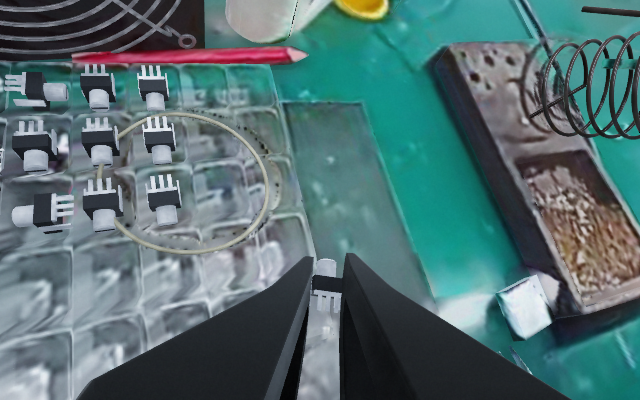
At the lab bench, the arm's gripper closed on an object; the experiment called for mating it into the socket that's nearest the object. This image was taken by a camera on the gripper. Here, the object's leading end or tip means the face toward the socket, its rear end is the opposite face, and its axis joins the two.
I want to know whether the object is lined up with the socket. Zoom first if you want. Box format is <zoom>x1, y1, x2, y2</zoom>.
<zoom>220, 200, 410, 390</zoom>
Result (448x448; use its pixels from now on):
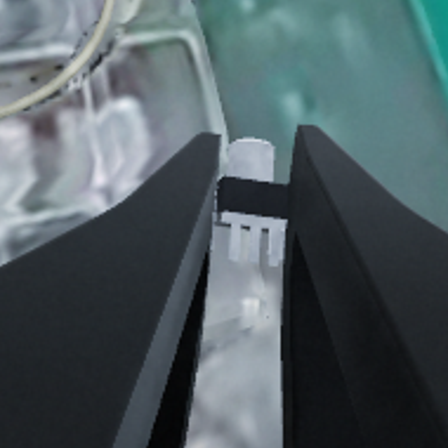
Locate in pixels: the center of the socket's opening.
[188, 249]
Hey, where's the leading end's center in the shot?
[238, 211]
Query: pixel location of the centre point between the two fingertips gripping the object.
[253, 172]
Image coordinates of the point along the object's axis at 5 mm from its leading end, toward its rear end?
[248, 205]
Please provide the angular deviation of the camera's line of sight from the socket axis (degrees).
15.4 degrees
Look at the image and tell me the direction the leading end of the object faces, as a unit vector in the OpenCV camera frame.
[-0.27, 0.40, 0.87]
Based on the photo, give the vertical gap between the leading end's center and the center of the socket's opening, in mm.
9 mm
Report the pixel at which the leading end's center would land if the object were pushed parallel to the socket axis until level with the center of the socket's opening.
[221, 224]
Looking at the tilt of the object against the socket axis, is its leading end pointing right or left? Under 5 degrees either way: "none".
none
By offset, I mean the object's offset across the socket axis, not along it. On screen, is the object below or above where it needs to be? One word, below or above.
above
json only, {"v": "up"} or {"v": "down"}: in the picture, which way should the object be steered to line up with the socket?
{"v": "down"}
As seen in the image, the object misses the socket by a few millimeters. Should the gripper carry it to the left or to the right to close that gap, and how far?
To the left, 5 mm
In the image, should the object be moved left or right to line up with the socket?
Left
